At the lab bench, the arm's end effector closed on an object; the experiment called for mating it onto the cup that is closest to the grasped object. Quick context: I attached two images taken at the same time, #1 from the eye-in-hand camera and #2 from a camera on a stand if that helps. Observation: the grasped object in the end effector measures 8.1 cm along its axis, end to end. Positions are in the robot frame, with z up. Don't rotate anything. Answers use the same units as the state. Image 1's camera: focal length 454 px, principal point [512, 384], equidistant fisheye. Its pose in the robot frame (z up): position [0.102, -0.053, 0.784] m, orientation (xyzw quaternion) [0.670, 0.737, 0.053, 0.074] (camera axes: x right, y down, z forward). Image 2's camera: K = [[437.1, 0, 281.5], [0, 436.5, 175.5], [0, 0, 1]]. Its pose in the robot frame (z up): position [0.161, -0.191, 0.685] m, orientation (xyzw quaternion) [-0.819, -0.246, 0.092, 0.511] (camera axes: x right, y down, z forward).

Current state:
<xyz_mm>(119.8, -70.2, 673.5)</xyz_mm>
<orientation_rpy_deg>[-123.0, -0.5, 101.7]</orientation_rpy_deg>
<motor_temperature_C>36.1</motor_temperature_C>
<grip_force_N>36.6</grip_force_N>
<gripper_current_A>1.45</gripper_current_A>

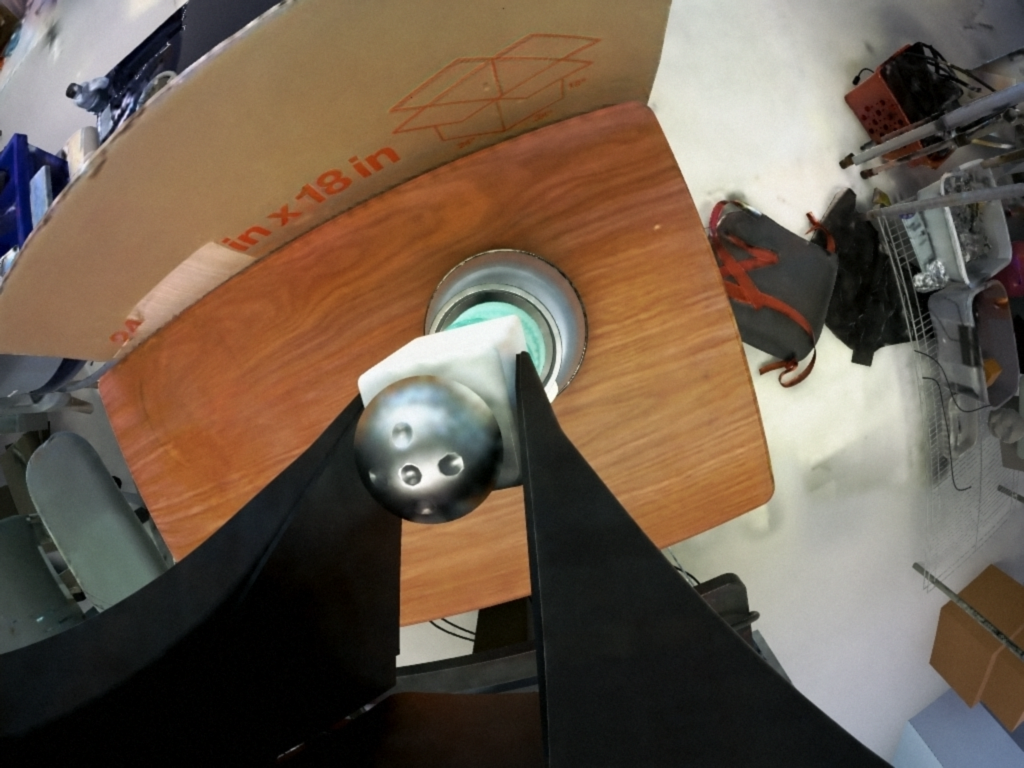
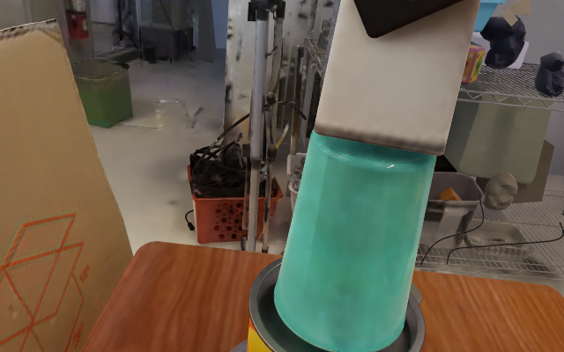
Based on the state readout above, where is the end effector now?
(119.8, -70.2, 673.5)
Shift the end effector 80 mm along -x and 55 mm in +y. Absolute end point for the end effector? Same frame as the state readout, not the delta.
(39.8, -15.2, 673.5)
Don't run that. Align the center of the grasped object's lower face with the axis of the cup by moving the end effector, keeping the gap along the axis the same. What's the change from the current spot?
(-0.1, -0.4, 0.0)
